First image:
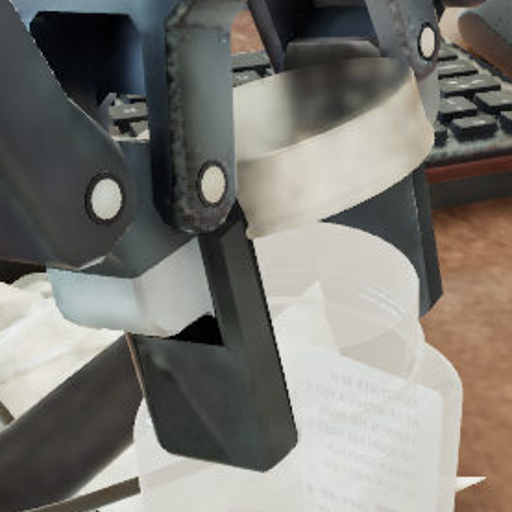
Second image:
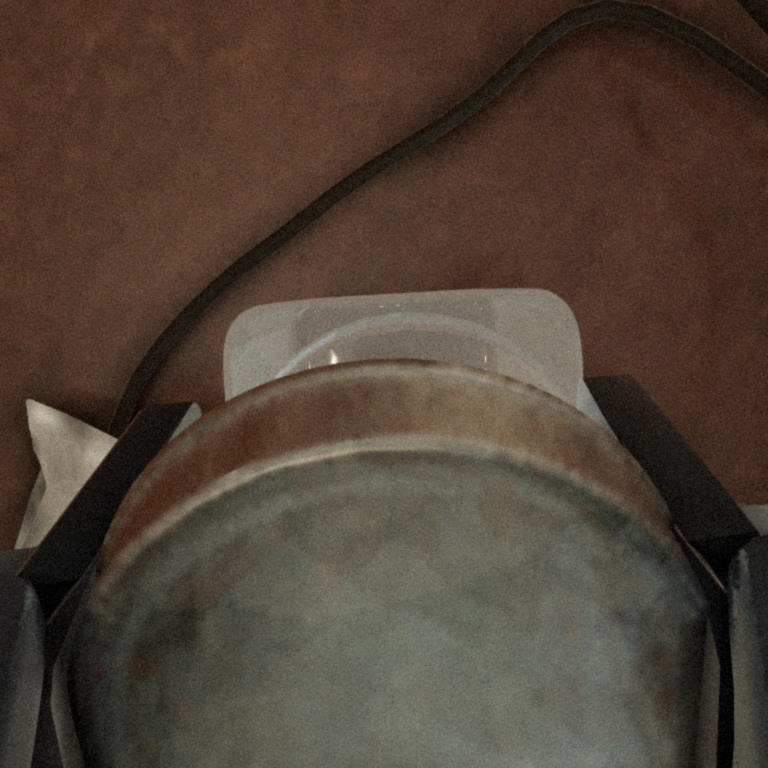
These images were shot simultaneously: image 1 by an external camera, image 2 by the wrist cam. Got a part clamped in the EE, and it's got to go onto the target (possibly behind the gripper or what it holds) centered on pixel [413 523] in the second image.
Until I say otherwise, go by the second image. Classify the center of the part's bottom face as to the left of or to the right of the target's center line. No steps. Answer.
Left
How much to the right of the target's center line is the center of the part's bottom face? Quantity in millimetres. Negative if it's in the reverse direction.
-2
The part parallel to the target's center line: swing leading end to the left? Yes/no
No
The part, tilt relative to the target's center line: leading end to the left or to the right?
Left
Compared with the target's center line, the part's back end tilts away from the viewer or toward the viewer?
Away
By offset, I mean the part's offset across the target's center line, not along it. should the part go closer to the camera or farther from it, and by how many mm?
closer to the camera, 4 mm
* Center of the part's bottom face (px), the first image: (285, 180)
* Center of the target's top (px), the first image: (300, 280)
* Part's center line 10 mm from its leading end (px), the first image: (264, 114)
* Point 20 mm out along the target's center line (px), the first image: (300, 160)
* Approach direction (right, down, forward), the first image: [-0.02, 0.79, 0.61]
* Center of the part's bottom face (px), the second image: (391, 623)
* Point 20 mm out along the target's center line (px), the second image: (415, 595)
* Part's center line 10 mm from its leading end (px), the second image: (393, 722)
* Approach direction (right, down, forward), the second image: [0.02, -0.10, 0.99]
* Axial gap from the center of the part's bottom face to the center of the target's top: 15 mm
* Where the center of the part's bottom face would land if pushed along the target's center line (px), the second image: (393, 565)
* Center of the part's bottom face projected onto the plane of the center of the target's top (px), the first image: (286, 266)
